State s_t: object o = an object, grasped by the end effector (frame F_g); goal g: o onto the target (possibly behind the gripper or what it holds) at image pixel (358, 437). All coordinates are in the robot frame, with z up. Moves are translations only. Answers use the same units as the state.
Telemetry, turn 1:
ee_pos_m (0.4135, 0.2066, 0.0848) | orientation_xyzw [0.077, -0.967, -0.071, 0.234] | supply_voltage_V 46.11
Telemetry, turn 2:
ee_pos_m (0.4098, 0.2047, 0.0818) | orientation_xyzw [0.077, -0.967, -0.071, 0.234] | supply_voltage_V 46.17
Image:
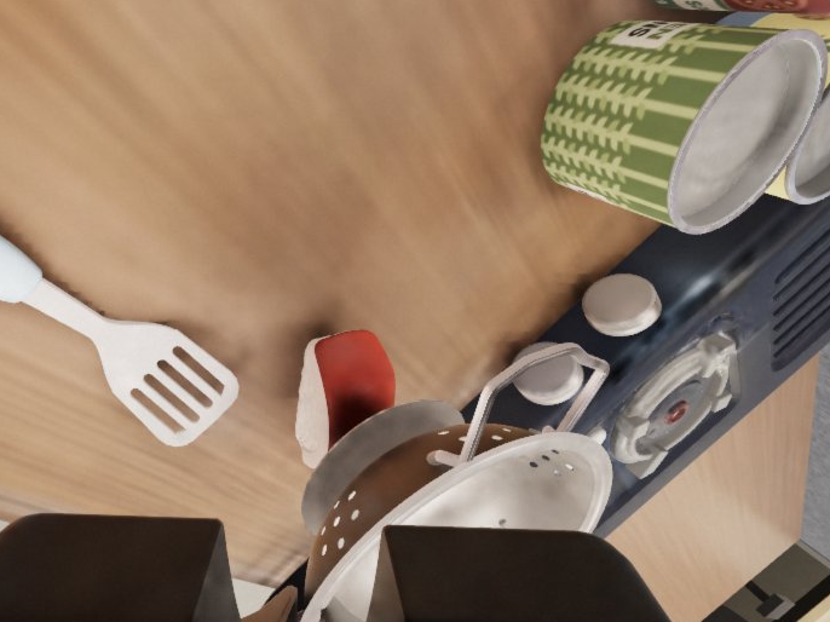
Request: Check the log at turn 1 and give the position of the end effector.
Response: (0.4135, 0.2066, 0.0848)

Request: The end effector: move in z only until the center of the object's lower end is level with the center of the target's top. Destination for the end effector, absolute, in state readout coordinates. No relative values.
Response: (0.4098, 0.2047, 0.0620)

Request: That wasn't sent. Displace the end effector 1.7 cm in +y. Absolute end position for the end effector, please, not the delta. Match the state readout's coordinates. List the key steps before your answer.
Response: Now at (0.4098, 0.2047, 0.0818)
Move by (0.0000, 0.0170, 0.0000)
x: 0.4098 + 0.0000 = 0.4098
y: 0.2047 + 0.0170 = 0.2217
z: 0.0818 + 0.0000 = 0.0818
Final answer: (0.4098, 0.2217, 0.0818)
